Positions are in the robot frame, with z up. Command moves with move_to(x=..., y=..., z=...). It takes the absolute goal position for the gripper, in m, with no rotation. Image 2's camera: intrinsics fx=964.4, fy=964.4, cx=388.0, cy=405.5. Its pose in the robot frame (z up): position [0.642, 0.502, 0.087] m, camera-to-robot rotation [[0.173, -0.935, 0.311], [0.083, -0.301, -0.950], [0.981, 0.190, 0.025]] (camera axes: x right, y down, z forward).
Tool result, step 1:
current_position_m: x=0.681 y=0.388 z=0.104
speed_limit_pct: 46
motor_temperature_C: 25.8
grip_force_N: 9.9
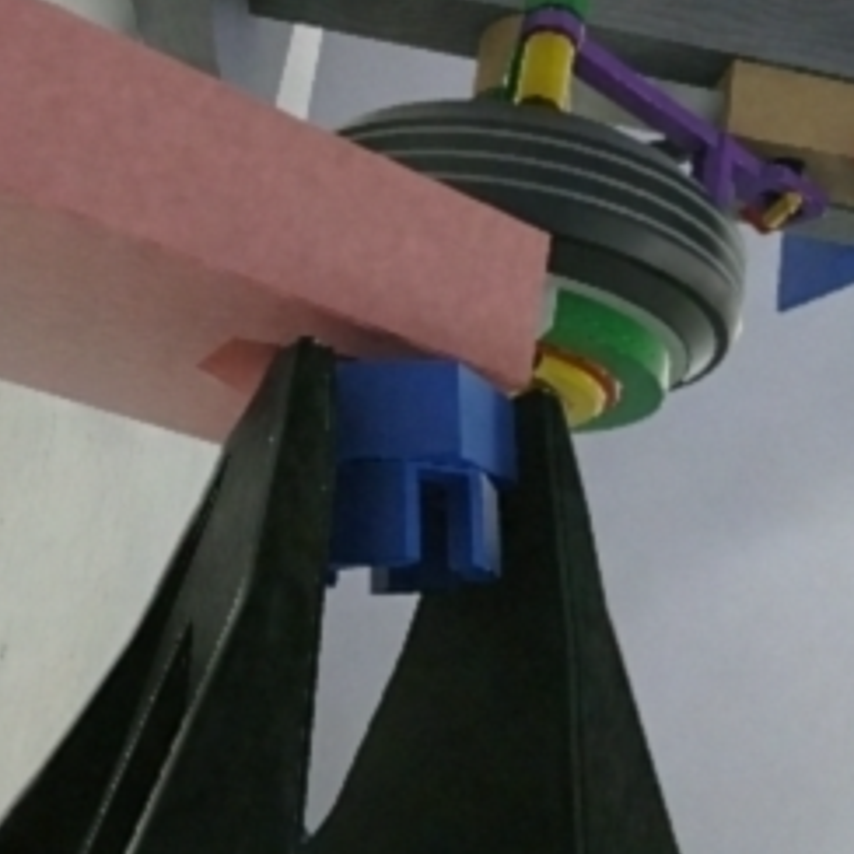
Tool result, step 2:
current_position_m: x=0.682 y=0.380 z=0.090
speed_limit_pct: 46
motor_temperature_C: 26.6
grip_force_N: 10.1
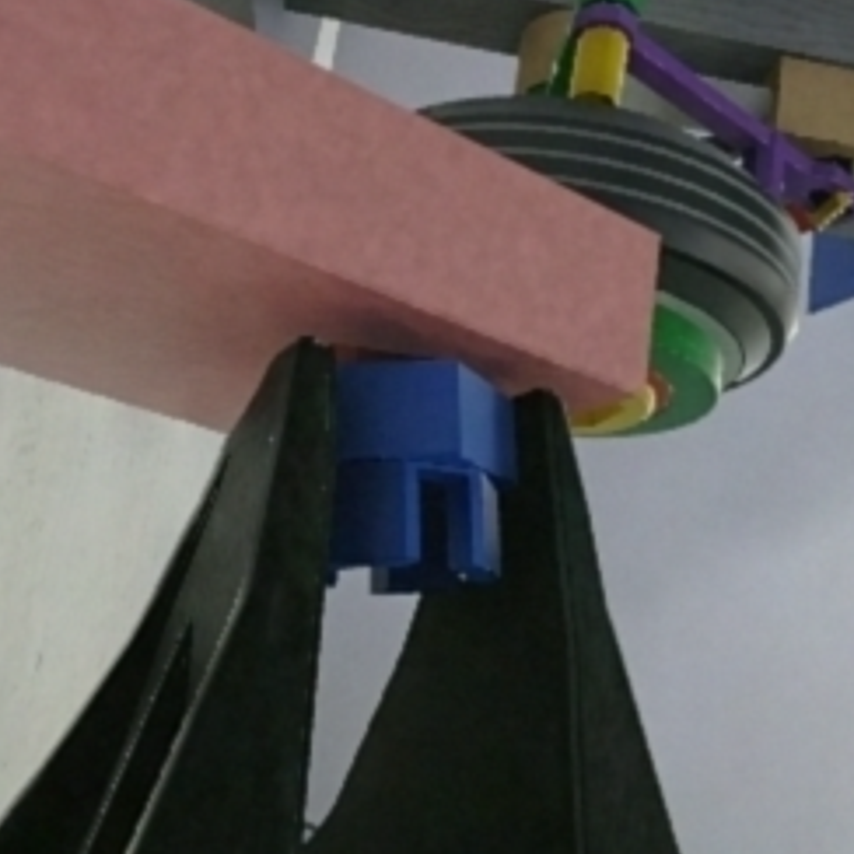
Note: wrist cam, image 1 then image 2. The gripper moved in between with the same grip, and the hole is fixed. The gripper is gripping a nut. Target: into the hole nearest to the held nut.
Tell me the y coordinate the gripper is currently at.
0.380 m
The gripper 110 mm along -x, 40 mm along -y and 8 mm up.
move_to(x=0.572, y=0.340, z=0.098)
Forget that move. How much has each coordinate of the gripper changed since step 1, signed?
x=0.001 y=-0.008 z=-0.014
